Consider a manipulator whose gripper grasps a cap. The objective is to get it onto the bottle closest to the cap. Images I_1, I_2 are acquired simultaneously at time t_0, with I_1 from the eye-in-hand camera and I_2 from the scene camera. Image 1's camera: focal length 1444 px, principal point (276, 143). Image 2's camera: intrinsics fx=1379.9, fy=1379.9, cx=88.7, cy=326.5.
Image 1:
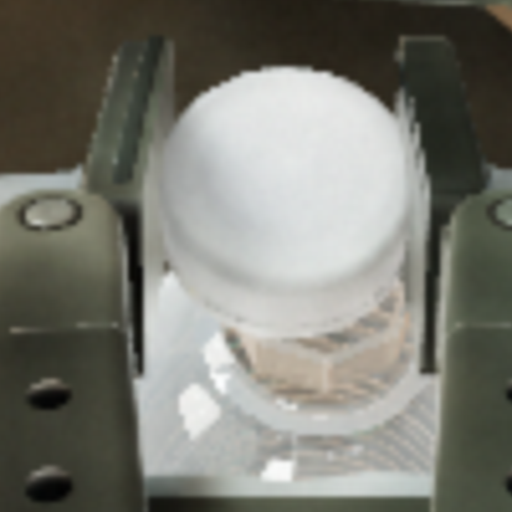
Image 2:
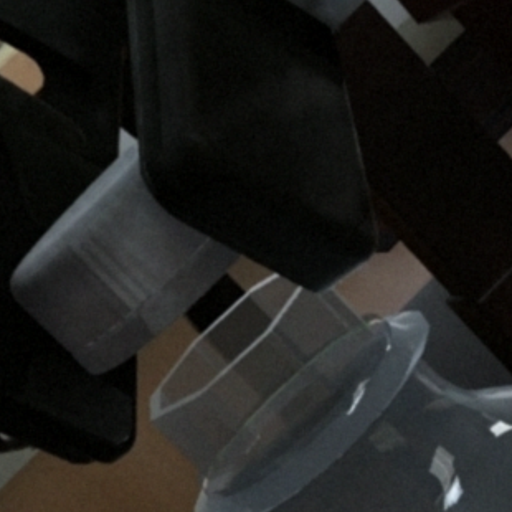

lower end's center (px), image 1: (286, 225)
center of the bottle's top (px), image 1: (321, 274)
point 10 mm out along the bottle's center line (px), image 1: (322, 234)
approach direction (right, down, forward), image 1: [0.01, 0.52, 0.85]
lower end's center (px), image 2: (195, 269)
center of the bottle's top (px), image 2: (228, 336)
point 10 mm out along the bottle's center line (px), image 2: (160, 265)
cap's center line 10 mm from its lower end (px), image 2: (122, 195)
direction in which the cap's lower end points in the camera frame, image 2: [0.71, 0.69, 0.12]
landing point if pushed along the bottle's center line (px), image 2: (251, 327)
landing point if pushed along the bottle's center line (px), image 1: (286, 256)
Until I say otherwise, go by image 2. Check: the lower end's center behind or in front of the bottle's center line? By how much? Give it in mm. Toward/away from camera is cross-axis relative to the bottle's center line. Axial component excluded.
in front, 4.1 mm
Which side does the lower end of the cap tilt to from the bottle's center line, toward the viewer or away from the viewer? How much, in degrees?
0°
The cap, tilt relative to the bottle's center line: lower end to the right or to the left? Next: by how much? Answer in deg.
right, 1°
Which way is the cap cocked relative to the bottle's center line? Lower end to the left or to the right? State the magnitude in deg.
right, 1°
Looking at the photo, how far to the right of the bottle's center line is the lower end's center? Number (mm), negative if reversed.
2.2
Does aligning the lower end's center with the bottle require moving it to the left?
yes
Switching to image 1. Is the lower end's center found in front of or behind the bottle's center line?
behind
